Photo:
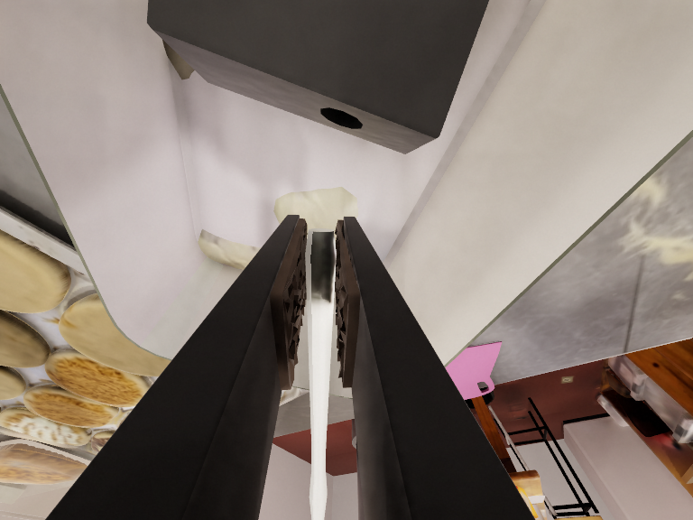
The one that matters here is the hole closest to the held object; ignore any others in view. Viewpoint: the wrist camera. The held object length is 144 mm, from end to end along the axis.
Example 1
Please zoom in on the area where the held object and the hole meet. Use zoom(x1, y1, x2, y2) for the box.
zoom(190, 60, 490, 360)
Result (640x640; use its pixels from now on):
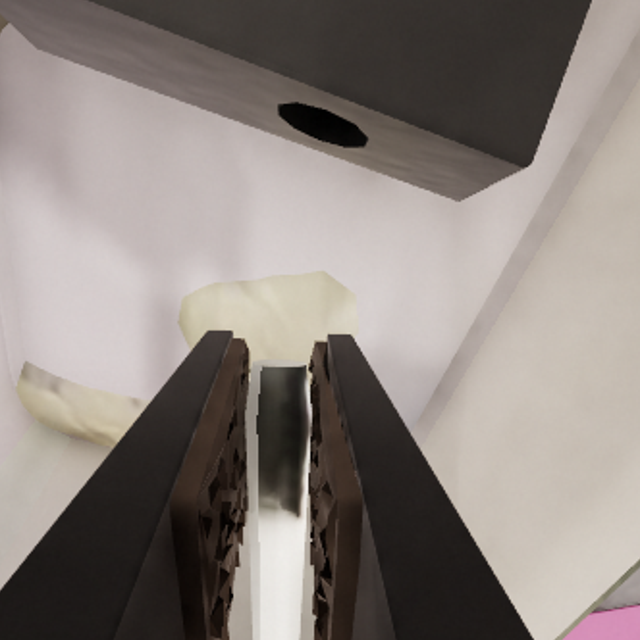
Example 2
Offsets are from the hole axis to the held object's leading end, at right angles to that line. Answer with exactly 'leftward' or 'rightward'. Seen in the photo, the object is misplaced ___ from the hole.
rightward
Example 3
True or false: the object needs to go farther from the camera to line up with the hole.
False
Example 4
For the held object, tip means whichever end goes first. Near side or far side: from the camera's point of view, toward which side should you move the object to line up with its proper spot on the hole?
Near side
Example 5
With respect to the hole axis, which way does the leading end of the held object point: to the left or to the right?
left
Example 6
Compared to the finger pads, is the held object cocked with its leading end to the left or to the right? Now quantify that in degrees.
right, 1°
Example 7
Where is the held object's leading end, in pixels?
[279, 362]
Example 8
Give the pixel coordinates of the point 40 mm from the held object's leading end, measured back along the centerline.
[275, 605]
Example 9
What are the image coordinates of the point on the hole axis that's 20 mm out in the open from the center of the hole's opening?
[280, 287]
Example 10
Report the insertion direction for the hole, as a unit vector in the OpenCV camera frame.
[0.29, -0.93, -0.24]
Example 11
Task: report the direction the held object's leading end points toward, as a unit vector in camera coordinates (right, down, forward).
[0.04, -0.96, -0.26]
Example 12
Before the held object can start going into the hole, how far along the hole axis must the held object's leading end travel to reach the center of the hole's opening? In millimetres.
30 mm
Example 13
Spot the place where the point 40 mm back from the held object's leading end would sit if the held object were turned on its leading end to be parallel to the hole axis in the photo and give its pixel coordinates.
[215, 597]
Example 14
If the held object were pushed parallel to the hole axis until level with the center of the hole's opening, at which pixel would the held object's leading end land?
[341, 138]
